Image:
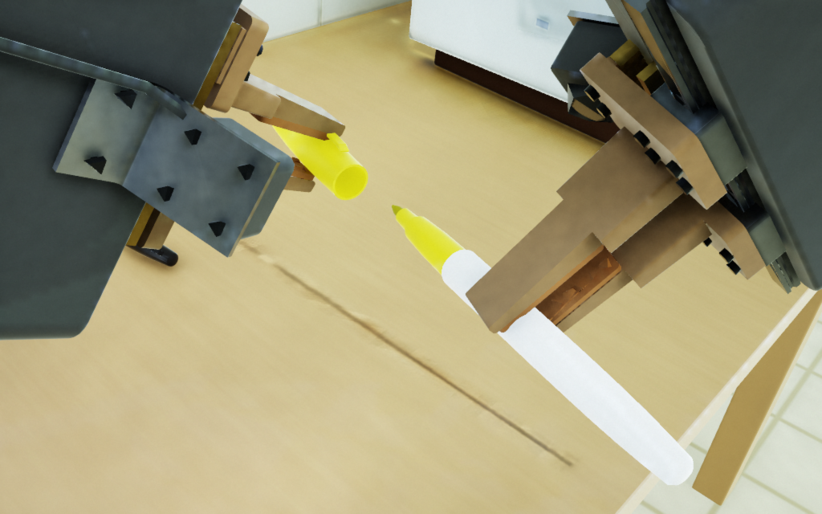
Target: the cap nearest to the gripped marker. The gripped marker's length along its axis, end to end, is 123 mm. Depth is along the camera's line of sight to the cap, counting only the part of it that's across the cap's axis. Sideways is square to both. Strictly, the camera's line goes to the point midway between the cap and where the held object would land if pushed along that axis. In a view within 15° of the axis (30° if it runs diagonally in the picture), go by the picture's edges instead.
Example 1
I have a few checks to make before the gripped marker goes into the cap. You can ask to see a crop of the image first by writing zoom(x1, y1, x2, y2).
zoom(260, 90, 420, 250)
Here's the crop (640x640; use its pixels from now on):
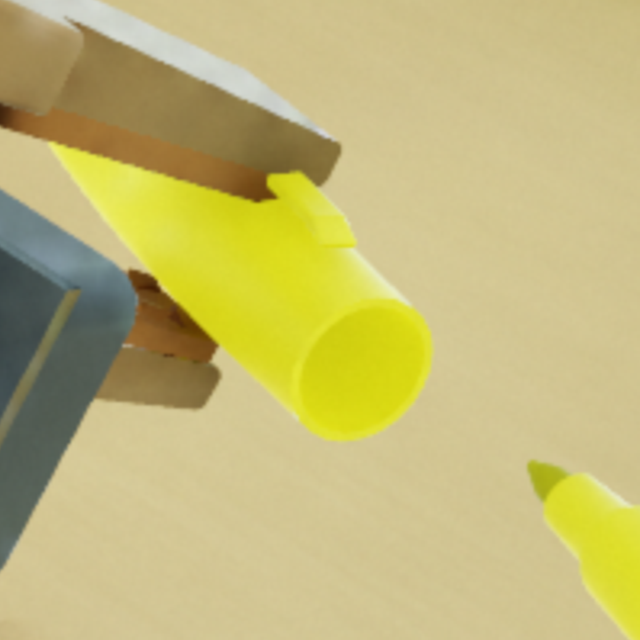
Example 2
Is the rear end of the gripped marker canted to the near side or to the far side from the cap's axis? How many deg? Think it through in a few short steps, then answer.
If it were straight, the gripped marker would be seen about 45° from end-on
It's seen about 45° from end-on
Its rear end leans 45 - 45 = 0°
Final answer: 0°
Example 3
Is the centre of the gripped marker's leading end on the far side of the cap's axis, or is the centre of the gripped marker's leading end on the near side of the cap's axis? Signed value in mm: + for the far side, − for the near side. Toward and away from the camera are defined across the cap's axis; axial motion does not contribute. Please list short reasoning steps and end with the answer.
Leading end at [531, 465], cap at [362, 370]
Gap along the axis ≈ 16.0 mm
Pushed straight in, it lands at [432, 372]
Its miss has a component of 51.9 px to the far side
Scale that way ≈ 9.1 px/mm
Offset = 51.9 / 9.1 = 5.7 mm
Final answer: +5.7
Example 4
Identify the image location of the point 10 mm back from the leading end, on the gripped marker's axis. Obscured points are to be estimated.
[598, 527]
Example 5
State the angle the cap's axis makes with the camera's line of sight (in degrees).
41
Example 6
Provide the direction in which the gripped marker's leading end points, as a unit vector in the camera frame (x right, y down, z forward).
[-0.54, -0.52, 0.66]
